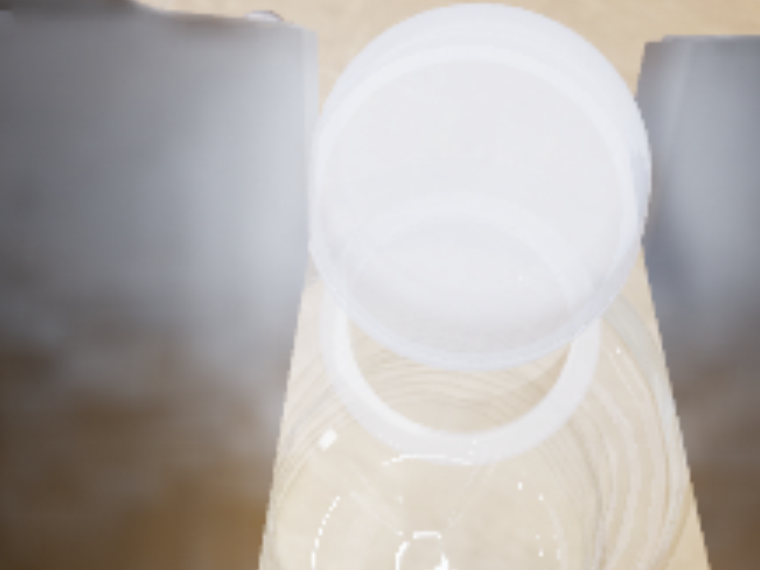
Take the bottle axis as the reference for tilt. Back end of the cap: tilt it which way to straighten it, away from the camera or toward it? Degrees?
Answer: Away from the camera, 7°
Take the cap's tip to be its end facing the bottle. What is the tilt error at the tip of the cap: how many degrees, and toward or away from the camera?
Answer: 7° away from the camera
